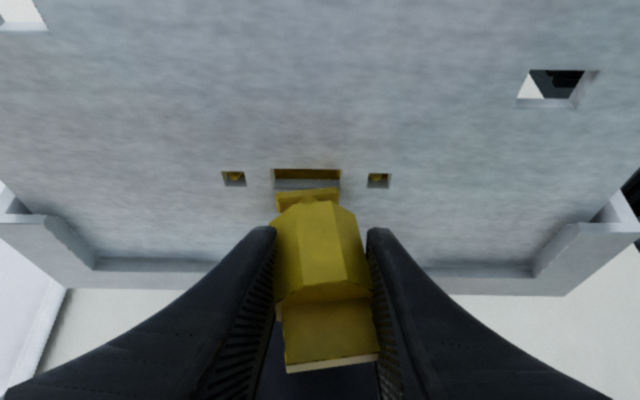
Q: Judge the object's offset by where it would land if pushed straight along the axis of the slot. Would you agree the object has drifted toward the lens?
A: No

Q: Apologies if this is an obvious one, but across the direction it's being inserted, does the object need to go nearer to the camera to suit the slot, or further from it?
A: nearer

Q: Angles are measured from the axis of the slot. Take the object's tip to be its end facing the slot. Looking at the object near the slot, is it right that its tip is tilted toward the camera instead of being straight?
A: No

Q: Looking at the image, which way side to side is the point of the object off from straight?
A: Left
